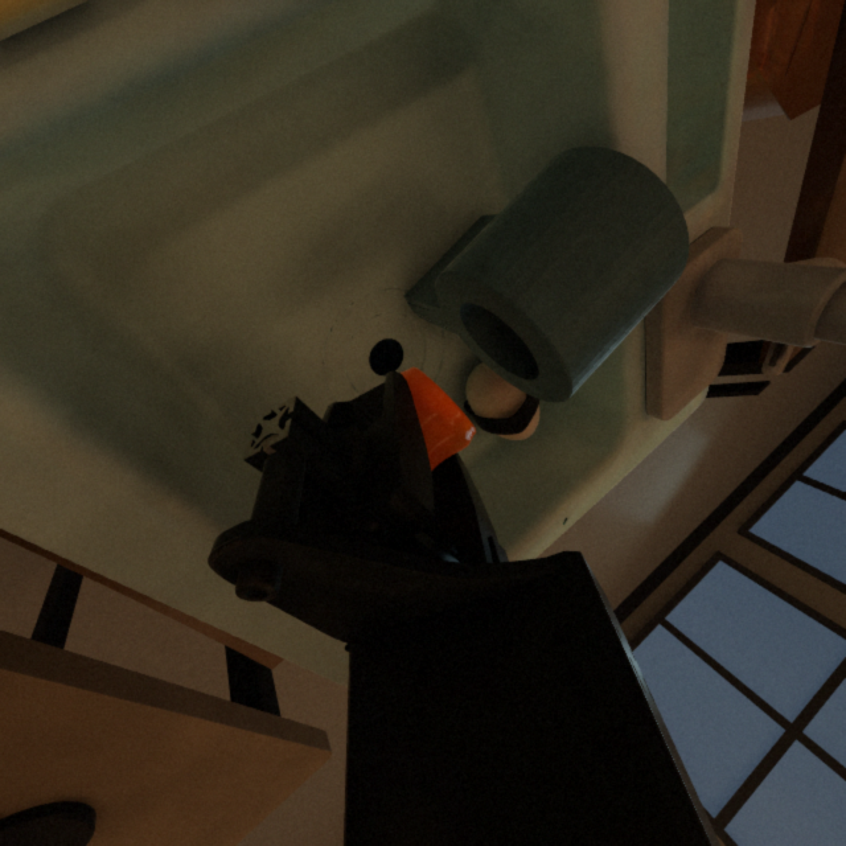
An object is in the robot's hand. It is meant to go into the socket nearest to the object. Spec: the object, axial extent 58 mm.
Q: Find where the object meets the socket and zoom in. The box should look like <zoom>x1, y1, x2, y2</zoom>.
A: <zoom>400, 290, 590, 480</zoom>
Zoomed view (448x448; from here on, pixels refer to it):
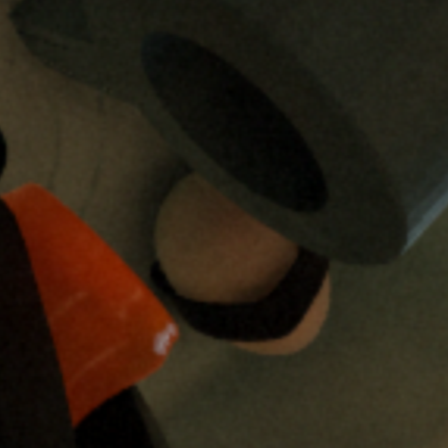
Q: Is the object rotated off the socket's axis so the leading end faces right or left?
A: Right
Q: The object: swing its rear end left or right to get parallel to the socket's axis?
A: Right
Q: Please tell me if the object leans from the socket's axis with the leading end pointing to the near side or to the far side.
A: Near side
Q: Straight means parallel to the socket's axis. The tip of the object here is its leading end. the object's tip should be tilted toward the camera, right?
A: no
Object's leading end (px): [109, 254]
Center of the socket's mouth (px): [230, 127]
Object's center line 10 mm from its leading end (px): [57, 304]
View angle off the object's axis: 85 degrees
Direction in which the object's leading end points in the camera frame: [0.71, -0.70, 0.00]
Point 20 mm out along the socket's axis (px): [134, 228]
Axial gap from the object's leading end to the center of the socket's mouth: 25.2 mm
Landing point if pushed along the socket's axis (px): [232, 124]
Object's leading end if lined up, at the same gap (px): [108, 255]
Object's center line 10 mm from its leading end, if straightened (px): [59, 306]
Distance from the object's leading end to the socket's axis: 1.5 mm
